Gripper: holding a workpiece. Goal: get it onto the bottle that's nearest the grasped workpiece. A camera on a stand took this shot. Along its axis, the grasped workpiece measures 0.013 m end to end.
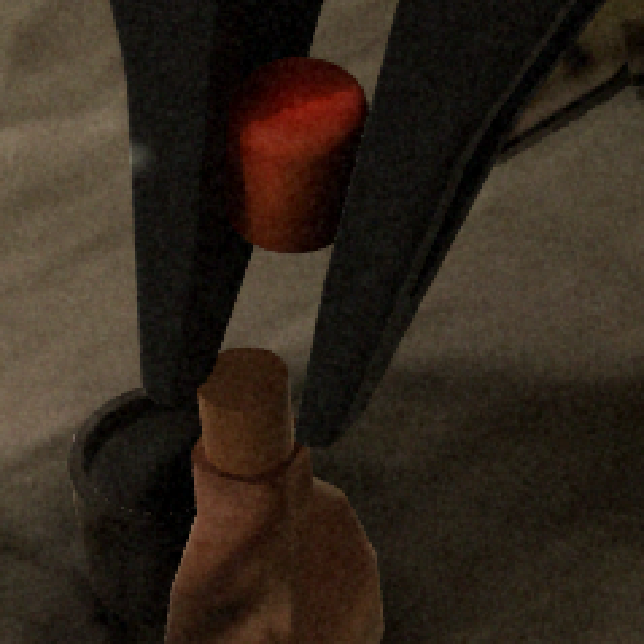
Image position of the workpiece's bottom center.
(293, 207)
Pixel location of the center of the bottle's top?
(242, 378)
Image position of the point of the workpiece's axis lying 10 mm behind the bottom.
(297, 128)
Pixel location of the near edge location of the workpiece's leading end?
(297, 260)
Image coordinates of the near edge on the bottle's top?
(245, 410)
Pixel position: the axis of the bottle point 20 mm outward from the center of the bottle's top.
(226, 226)
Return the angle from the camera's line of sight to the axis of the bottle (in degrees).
46°
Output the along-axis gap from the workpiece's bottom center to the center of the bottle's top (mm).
28 mm
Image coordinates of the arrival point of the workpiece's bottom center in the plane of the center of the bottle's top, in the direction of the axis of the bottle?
(310, 429)
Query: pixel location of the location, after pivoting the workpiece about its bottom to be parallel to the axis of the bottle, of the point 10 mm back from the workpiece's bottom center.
(286, 119)
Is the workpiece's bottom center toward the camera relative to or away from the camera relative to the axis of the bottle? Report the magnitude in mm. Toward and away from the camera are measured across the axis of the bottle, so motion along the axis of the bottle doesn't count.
Toward, 8 mm
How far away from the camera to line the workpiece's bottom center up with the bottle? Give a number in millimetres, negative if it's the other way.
+8
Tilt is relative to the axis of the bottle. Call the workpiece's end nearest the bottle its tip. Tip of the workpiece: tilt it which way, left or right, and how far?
5° to the right
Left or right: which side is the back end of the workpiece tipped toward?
Right
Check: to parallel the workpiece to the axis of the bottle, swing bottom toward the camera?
Yes
